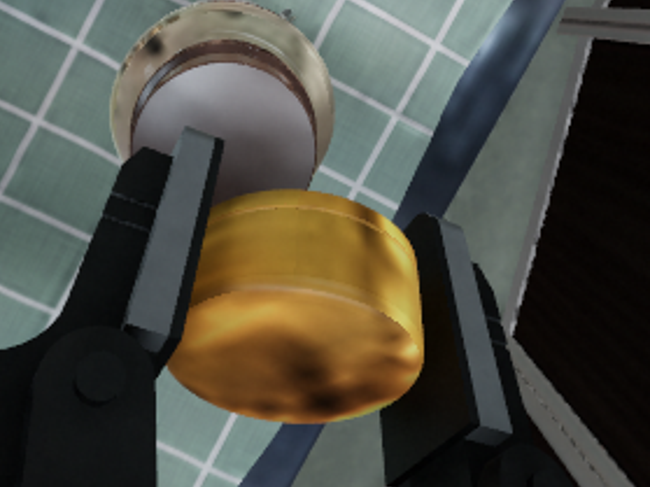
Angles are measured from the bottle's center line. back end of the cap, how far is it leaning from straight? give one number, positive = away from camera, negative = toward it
+30°
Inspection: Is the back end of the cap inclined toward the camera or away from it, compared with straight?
The back end is inclined 30° away from the camera.
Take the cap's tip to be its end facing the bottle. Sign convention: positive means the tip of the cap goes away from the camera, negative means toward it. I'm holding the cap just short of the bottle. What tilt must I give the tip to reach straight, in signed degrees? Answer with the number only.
30
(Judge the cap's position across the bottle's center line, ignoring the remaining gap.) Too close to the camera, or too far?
Too far.
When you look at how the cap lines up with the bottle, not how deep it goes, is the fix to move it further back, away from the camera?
No
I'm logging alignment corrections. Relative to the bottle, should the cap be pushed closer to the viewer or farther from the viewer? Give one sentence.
It should be pushed closer to the viewer.
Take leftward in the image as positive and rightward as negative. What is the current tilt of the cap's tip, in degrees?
-12°
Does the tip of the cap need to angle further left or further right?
Further left
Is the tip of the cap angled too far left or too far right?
Too far right
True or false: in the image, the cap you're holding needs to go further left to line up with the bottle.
True
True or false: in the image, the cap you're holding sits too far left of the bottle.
False
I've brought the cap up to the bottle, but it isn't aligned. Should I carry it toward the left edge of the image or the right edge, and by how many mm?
The left edge, 10 mm
